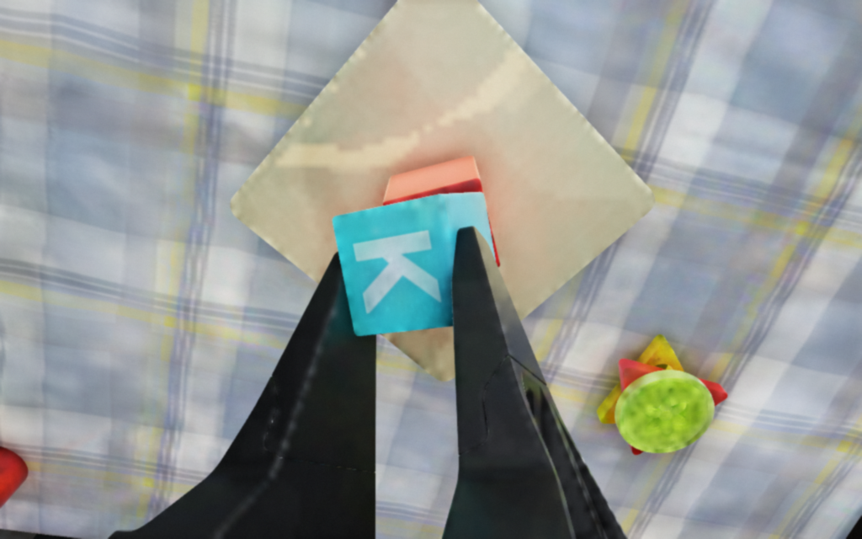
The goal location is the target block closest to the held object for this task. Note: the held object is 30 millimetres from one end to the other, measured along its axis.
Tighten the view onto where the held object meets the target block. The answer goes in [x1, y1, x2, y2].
[290, 90, 560, 360]
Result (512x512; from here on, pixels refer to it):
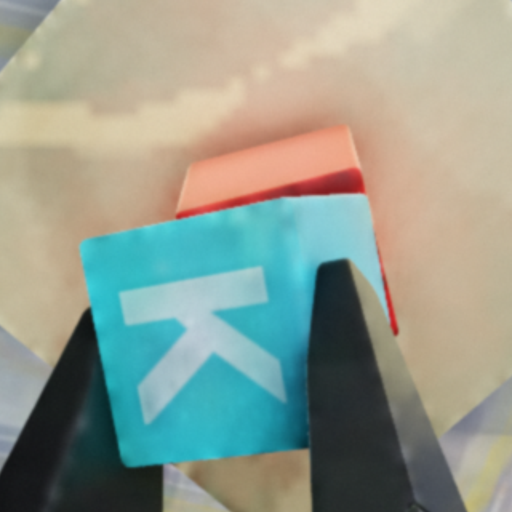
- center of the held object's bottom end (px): [292, 310]
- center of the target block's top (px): [289, 278]
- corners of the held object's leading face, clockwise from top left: [186, 229], [368, 191], [405, 396], [222, 418]
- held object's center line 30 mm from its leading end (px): [201, 339]
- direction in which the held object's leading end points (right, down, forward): [0.38, -0.14, 0.91]
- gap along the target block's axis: 13.9 mm
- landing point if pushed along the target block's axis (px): [291, 276]
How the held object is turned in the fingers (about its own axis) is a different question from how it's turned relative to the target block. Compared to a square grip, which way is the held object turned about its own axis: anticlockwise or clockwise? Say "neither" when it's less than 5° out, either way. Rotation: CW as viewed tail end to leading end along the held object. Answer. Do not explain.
neither
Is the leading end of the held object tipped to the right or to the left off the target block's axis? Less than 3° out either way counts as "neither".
right
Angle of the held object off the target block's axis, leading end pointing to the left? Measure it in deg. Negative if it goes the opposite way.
-22
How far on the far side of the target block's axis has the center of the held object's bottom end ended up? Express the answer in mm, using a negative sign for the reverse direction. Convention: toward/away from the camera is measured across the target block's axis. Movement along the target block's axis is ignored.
-0.3
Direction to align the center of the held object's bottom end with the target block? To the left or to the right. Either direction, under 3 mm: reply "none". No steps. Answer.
none
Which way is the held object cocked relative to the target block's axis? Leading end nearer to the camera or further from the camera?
further
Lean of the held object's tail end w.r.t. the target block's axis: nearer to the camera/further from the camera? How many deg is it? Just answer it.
nearer, 16°
